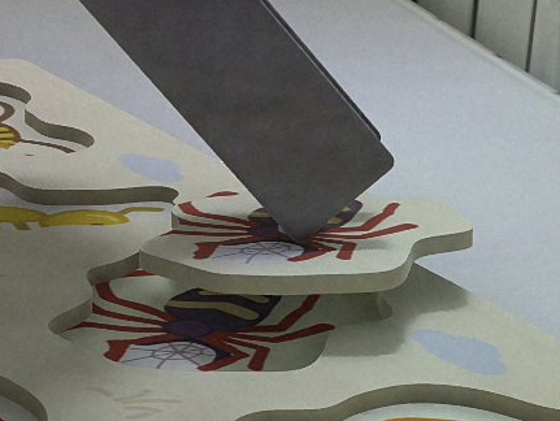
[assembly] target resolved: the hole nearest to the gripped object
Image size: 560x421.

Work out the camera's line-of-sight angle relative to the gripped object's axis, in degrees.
74°
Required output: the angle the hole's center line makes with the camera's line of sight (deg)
69°
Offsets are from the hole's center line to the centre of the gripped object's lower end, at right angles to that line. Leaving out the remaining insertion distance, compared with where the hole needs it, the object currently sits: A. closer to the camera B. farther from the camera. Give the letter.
B
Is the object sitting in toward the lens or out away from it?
out
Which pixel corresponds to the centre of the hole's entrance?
(217, 304)
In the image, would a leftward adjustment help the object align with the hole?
Yes
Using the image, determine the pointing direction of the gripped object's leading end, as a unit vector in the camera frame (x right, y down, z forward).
[0.00, 0.97, 0.26]
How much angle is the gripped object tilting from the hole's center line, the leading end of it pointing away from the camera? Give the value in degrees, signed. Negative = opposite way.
-3
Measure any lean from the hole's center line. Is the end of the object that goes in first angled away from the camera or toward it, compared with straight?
toward
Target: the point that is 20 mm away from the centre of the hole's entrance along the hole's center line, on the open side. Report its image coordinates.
(220, 199)
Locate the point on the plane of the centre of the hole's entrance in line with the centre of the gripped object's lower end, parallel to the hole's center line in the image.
(296, 289)
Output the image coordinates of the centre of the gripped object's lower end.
(299, 244)
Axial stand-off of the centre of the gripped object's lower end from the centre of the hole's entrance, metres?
0.0089 m
